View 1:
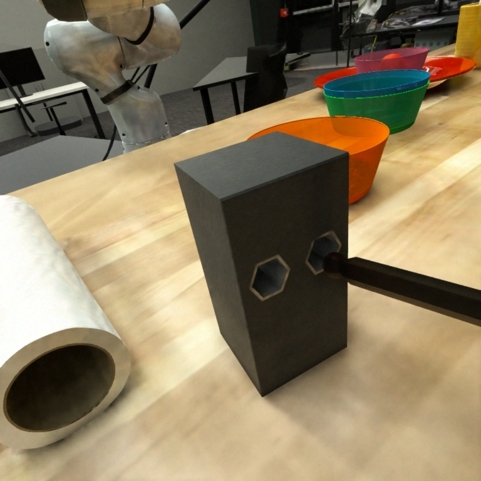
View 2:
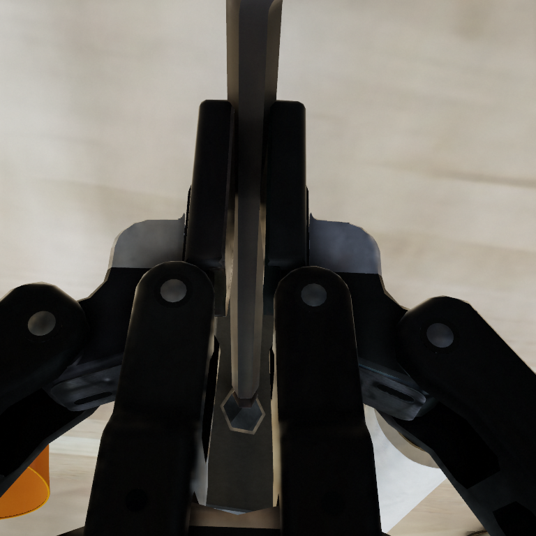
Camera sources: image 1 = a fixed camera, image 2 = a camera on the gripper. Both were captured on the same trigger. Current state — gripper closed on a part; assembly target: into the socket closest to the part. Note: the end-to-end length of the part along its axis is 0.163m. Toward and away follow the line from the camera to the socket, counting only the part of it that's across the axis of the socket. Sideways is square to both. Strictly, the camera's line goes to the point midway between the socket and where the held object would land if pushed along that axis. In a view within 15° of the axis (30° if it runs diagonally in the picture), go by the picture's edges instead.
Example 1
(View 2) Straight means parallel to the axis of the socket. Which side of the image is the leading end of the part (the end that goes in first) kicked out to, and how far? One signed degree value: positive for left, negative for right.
-15°
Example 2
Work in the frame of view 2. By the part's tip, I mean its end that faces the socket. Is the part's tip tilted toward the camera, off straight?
No.
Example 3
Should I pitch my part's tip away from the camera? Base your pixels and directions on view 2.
No.
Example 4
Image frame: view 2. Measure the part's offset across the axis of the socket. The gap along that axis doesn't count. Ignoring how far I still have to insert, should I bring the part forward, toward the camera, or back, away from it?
I should bring it forward.
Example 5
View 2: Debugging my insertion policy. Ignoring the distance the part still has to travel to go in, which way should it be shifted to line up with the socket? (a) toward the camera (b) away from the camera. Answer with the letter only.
a
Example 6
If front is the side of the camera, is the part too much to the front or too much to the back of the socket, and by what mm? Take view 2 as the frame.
Too much to the back, 3.1 mm.
